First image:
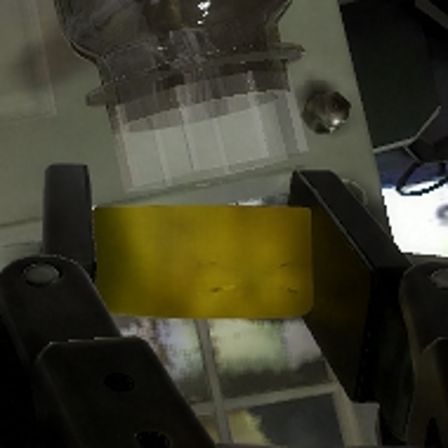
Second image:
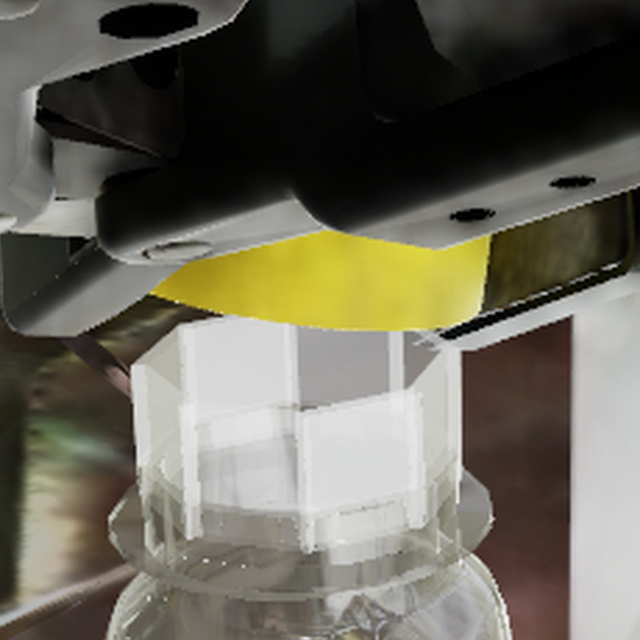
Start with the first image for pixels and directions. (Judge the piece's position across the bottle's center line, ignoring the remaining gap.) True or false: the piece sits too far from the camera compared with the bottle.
True
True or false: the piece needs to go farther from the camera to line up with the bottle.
False
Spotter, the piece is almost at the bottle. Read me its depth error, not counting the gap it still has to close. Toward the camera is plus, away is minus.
-5 mm
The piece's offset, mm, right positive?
-3 mm
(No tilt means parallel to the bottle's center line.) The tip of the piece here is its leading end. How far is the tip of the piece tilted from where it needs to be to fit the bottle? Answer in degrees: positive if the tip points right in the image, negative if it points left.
+11°
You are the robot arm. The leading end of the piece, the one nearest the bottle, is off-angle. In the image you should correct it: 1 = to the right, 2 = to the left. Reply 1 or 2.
2
